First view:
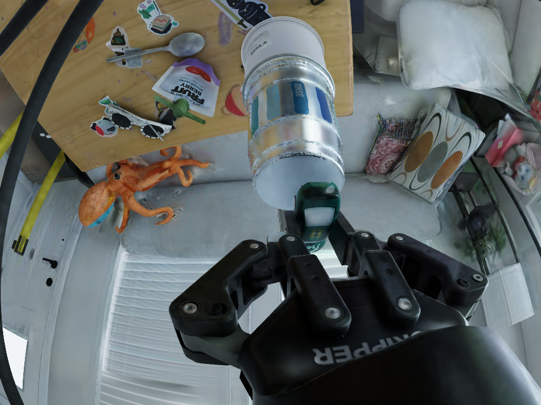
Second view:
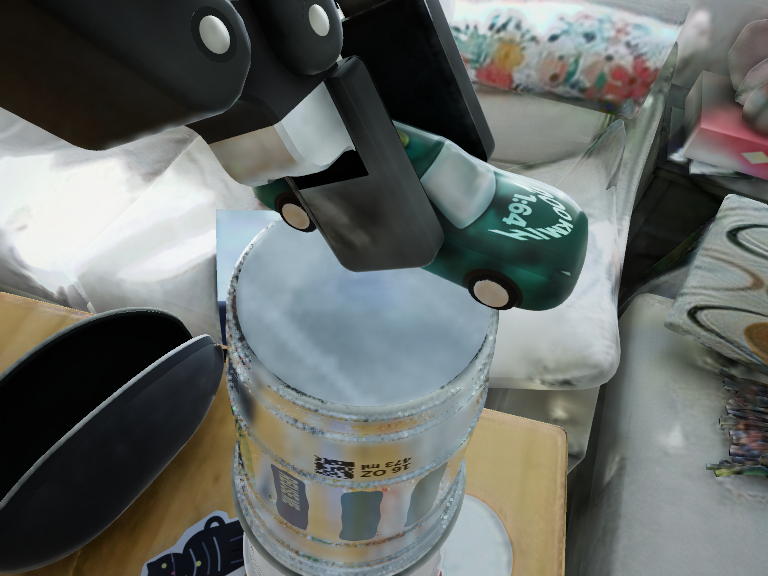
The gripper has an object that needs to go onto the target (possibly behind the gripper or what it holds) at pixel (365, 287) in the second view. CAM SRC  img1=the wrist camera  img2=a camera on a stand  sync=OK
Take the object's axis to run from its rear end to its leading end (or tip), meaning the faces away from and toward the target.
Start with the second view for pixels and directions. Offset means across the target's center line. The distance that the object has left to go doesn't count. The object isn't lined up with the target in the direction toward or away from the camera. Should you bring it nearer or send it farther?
Nearer
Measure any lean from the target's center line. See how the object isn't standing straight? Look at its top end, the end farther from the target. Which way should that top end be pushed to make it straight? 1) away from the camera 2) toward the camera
2
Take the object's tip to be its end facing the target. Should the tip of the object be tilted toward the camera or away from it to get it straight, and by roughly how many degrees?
Away from the camera, 2°
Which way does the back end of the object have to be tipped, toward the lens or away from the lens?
Toward the lens
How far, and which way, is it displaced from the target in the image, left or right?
8.7 mm right
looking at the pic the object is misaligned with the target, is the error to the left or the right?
to the right
